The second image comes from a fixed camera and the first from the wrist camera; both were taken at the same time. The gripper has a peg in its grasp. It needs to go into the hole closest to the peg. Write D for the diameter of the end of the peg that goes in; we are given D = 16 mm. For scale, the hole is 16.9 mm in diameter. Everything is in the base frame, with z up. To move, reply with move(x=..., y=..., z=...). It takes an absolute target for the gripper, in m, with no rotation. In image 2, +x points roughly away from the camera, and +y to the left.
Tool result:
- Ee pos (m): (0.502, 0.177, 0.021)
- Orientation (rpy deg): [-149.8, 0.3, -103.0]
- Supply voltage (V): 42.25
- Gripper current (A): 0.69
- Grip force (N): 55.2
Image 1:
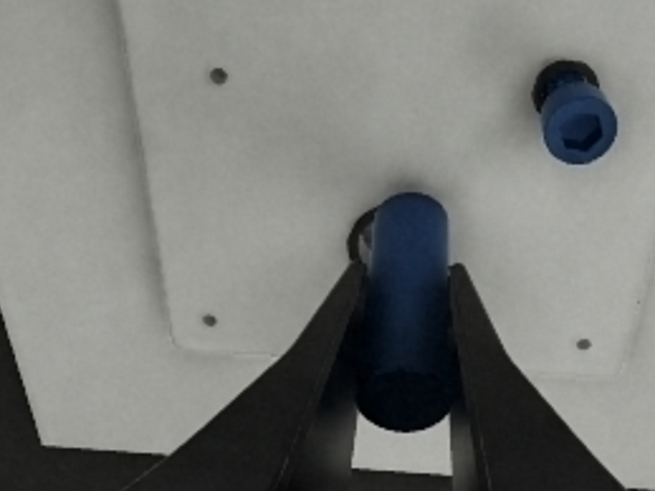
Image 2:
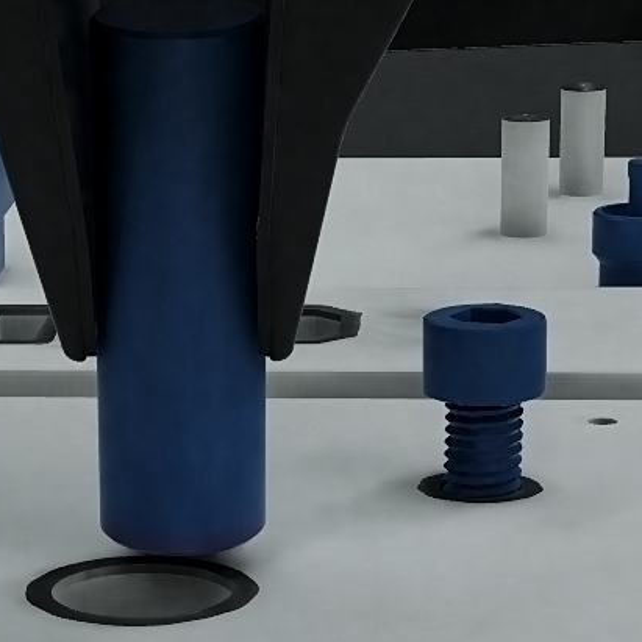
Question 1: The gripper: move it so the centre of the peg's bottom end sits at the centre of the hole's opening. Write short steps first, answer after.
Now at (0.502, 0.177, 0.021)
Move by (-0.008, 0.005, -0.004)
x: 0.502 - 0.008 = 0.494
y: 0.177 + 0.005 = 0.182
z: 0.021 - 0.004 = 0.017
Answer: move(x=0.494, y=0.182, z=0.017)
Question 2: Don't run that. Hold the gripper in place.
move(x=0.502, y=0.177, z=0.021)
